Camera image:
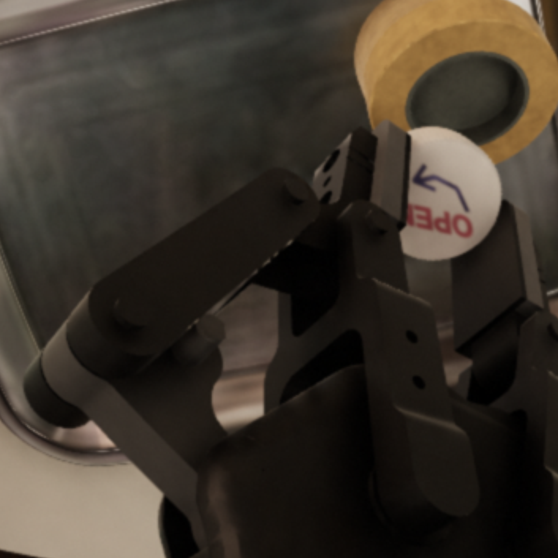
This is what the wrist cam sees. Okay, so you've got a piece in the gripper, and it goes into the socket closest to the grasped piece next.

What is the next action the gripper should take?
Swing the piece's tail end 12° to the left and 26° further from the camera, pivoting on its leading end. Move the piece 17.5 mm to the right and 7.4 mm further from the camera. Then push it straight in.

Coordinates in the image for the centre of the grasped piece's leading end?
(427, 188)

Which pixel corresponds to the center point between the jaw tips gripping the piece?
(431, 205)

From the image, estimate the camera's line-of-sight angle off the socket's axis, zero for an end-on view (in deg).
42°

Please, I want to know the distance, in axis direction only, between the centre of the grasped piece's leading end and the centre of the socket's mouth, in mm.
34.3 mm

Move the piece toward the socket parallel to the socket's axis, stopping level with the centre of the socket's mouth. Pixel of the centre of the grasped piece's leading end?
(403, 103)
